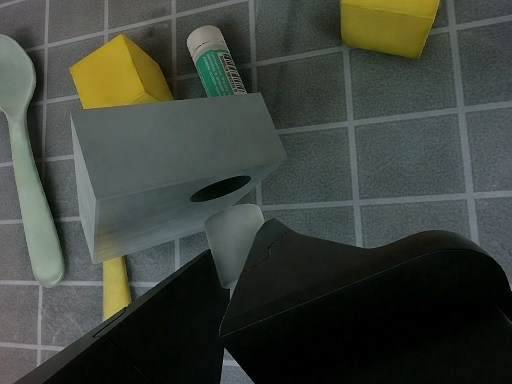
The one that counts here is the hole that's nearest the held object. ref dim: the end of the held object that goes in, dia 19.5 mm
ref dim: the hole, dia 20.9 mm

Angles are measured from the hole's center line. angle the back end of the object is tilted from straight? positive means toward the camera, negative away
+10°
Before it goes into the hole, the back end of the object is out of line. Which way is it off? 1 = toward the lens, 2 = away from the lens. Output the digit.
1
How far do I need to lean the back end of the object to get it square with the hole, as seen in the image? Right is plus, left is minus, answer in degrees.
3°
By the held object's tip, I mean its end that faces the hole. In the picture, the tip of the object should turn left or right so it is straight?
left
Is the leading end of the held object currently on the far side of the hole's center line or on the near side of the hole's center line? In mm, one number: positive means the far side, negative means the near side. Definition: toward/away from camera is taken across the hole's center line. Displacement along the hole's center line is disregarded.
4.5
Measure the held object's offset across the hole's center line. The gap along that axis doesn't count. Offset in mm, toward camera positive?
-4.5 mm
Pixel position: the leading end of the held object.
[231, 216]
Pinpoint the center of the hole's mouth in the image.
[220, 189]
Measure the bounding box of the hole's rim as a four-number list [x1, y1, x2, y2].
[189, 175, 251, 202]
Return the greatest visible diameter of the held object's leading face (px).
59
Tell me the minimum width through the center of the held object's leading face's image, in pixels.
19
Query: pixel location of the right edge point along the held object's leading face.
[260, 207]
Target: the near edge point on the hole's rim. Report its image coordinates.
[217, 181]
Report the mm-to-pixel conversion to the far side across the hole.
0.7
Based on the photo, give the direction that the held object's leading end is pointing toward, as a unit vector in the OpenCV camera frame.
[-0.31, -0.88, 0.37]
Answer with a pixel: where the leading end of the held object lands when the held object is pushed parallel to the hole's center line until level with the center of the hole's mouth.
[222, 192]
